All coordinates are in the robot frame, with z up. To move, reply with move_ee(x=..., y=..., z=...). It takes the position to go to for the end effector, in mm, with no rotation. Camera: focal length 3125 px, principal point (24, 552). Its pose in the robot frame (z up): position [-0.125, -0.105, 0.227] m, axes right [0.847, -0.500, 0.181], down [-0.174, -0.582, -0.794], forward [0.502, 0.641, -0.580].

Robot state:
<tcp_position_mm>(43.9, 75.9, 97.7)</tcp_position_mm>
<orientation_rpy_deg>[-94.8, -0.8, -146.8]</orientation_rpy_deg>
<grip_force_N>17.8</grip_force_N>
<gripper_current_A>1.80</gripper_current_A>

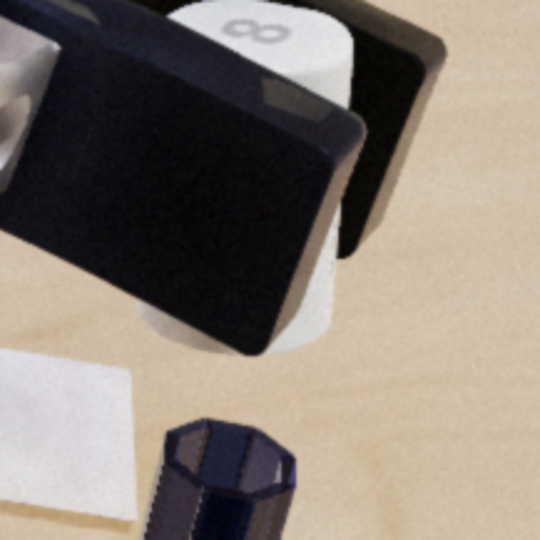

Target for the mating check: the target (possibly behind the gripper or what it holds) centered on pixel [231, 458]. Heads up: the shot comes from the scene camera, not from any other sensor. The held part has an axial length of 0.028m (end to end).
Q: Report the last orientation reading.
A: [-94.8, -0.8, -146.8]
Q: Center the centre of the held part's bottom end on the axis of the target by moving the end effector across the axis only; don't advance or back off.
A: move_ee(x=46.1, y=73.4, z=97.7)
